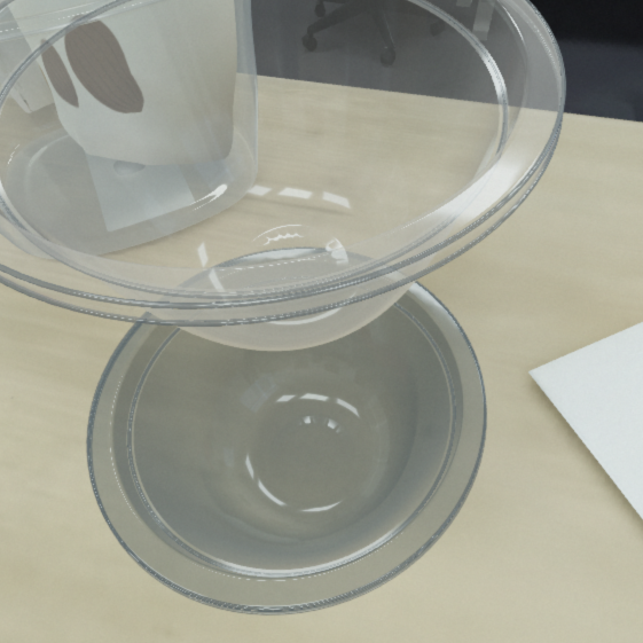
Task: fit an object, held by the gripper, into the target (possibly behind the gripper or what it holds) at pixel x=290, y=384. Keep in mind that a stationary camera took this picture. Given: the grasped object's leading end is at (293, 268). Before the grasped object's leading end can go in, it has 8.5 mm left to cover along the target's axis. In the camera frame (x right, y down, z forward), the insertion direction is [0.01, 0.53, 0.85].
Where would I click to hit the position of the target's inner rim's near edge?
(330, 570)

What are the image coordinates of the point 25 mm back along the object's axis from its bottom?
(277, 194)

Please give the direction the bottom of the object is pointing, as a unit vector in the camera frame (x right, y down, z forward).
[0.00, 0.44, 0.90]

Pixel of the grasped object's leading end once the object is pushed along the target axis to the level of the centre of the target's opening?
(297, 289)

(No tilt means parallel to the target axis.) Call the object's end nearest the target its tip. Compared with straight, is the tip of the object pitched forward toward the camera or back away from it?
The tip is pitched back away from the camera.

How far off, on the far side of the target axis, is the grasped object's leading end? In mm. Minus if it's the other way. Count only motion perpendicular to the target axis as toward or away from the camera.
29.9
